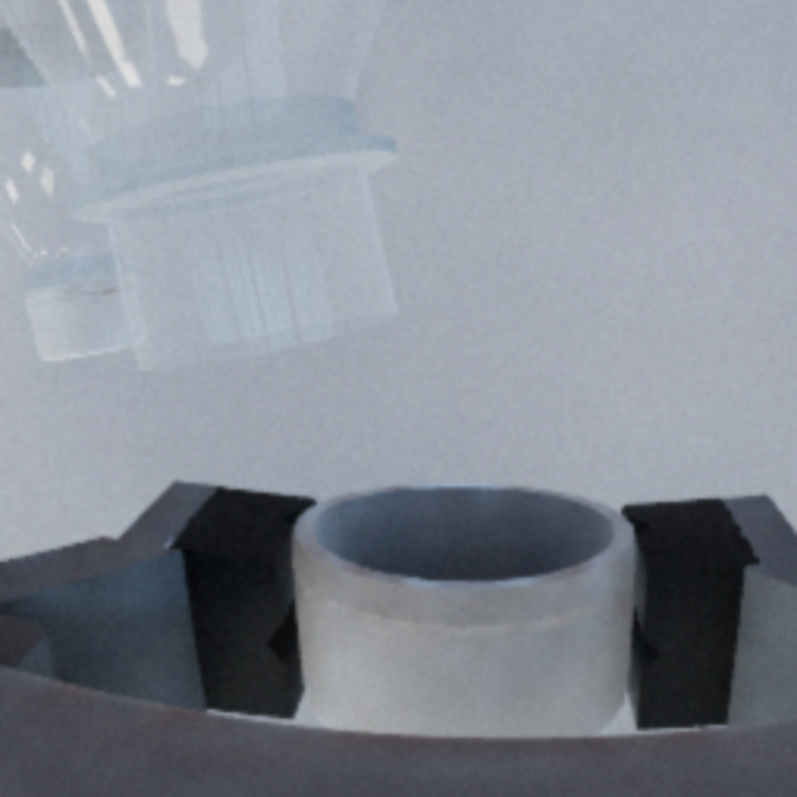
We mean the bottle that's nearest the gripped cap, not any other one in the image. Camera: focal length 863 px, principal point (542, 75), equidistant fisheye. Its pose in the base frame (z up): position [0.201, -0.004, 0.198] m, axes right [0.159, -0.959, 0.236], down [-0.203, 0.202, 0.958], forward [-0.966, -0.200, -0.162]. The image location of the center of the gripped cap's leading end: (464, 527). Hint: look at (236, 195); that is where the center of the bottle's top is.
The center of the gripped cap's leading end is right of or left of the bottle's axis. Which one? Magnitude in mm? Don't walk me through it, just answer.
right, 13.3 mm
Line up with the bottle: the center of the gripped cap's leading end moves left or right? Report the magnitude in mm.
left, 13.3 mm
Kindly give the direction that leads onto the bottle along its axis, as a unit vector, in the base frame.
[0.00, 0.00, -1.00]
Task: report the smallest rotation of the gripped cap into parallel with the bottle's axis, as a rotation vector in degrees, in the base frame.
[14, 1, 0]
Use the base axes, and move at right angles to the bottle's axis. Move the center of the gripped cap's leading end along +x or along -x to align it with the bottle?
-x
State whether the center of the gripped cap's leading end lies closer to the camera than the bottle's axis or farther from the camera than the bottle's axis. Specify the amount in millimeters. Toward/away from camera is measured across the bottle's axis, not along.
Unclear from this view: somewhere between 13.0 mm closer and 3.0 mm closer. I'd look again from closer, or from another side.
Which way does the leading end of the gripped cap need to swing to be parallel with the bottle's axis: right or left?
left
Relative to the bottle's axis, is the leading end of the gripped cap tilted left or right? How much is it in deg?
right, 14°
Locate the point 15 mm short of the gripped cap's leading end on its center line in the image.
(465, 667)
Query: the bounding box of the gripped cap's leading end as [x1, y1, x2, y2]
[292, 482, 635, 591]
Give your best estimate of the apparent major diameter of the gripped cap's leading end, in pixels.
343 px
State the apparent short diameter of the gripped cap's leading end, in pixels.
109 px
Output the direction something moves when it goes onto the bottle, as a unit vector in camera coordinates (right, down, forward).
[-0.24, -0.96, 0.16]
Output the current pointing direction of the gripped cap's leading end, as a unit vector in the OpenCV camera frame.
[0.01, -0.98, 0.20]
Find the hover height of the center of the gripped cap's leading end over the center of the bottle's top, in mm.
34.8 mm
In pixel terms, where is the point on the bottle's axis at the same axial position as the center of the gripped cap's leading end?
(321, 537)
